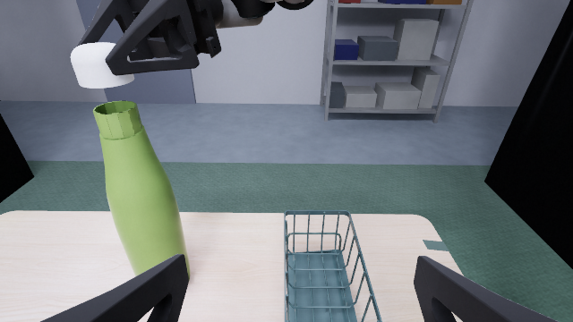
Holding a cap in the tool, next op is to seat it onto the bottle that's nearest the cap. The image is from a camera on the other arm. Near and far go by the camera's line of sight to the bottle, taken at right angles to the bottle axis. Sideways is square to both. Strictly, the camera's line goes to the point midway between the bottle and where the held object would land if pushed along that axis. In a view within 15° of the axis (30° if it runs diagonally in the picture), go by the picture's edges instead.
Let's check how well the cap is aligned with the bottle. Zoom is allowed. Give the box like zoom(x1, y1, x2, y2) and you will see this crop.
zoom(30, 0, 170, 140)
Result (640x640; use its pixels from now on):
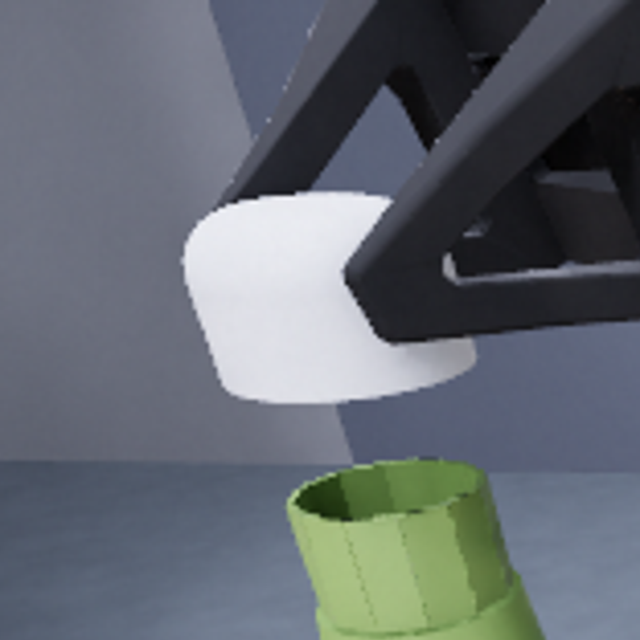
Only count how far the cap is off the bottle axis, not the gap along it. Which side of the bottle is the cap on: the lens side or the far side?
the lens side
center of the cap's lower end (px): [354, 369]
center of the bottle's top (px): [388, 488]
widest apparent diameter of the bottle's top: 201 px
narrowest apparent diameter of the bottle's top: 56 px
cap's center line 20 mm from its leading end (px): [322, 263]
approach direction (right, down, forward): [-0.01, 0.86, 0.51]
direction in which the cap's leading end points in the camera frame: [-0.01, 0.86, 0.51]
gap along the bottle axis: 27.1 mm
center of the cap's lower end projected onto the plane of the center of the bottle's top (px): [394, 501]
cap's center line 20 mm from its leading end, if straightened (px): [322, 263]
